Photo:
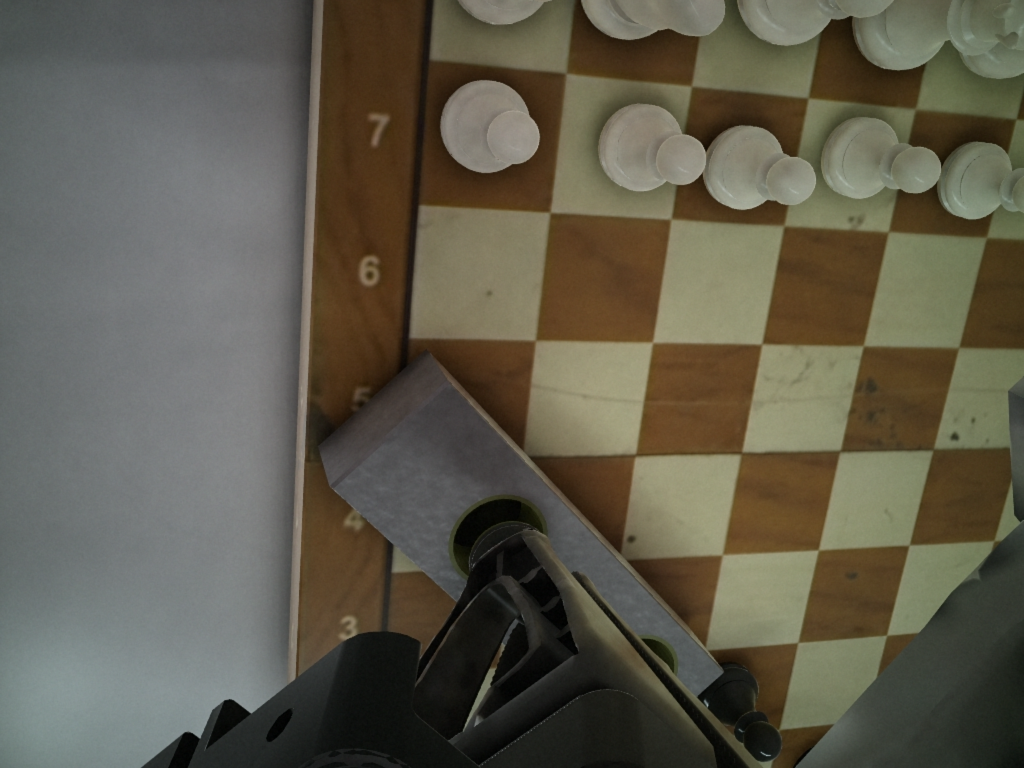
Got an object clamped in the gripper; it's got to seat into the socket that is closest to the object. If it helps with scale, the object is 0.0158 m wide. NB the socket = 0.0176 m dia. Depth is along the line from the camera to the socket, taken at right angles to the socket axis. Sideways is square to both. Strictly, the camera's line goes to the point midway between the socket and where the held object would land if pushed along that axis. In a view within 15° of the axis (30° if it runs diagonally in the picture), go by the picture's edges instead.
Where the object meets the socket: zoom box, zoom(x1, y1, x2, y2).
zoom(380, 450, 590, 660)
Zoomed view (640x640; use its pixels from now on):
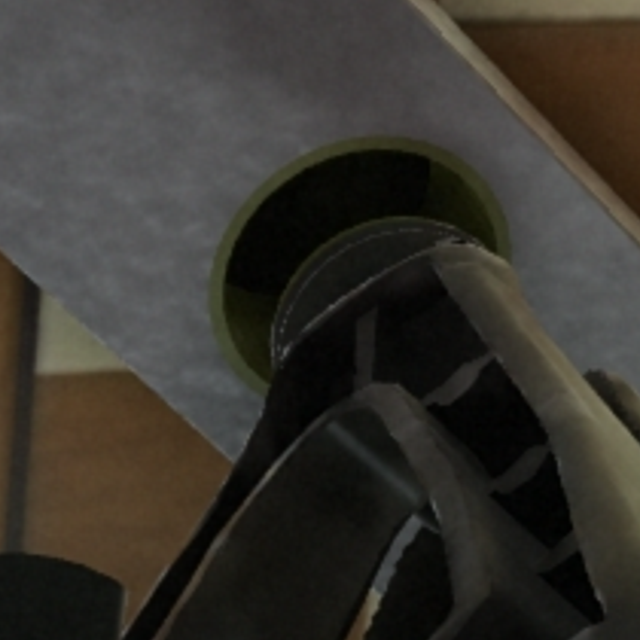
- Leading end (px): (395, 337)
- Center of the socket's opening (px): (361, 278)
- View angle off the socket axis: 32.5 degrees
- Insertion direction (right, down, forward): [-0.28, -0.33, 0.90]
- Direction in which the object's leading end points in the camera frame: [-0.20, -0.18, 0.96]
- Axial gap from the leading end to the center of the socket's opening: 3.0 mm
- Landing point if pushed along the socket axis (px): (382, 314)
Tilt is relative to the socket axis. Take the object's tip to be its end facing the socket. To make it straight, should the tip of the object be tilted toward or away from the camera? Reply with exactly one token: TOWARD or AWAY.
TOWARD
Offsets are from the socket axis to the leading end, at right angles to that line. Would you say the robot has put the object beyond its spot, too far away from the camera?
Yes
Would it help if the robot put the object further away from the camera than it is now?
No
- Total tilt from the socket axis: 10.5 degrees
